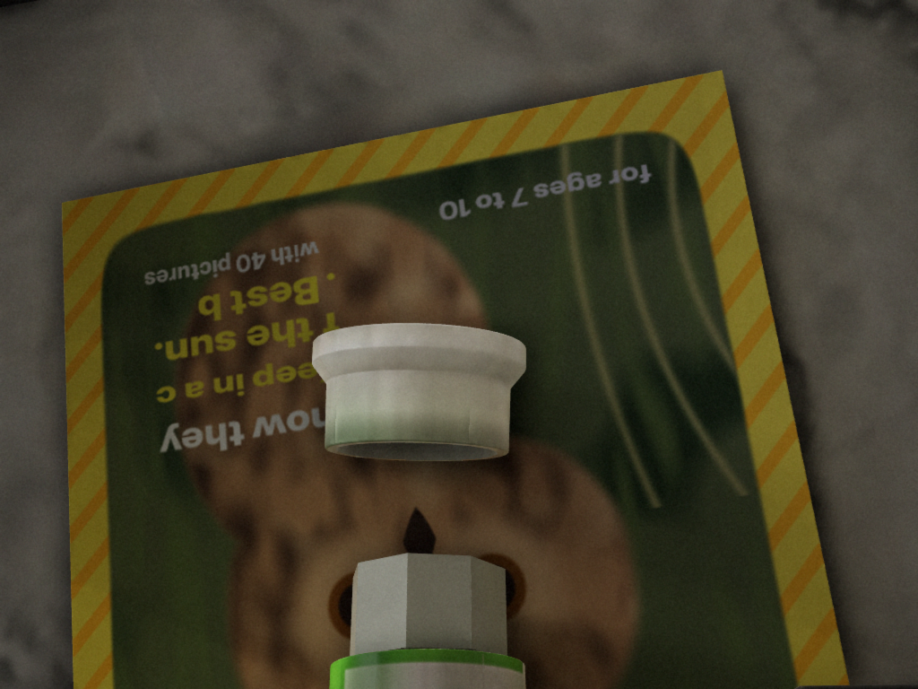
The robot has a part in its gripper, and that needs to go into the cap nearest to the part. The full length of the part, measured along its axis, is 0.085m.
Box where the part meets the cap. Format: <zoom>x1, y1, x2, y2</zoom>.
<zoom>300, 350, 630, 680</zoom>
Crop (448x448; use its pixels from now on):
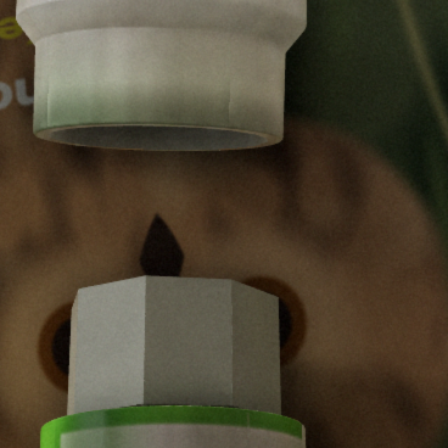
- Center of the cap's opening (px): (158, 138)
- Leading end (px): (173, 302)
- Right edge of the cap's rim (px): (268, 141)
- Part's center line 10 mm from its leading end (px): (173, 393)
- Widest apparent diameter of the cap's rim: 217 px
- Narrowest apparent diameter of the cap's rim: 23 px
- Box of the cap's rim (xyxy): [48, 125, 265, 149]
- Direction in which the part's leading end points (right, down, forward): [-0.01, -0.90, 0.45]
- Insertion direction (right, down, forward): [0.02, -0.98, 0.21]
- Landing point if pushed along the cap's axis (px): (177, 138)
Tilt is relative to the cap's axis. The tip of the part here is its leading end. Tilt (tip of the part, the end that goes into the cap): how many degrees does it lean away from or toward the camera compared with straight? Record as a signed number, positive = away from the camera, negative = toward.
15°
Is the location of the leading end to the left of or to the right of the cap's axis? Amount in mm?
Right, 2 mm
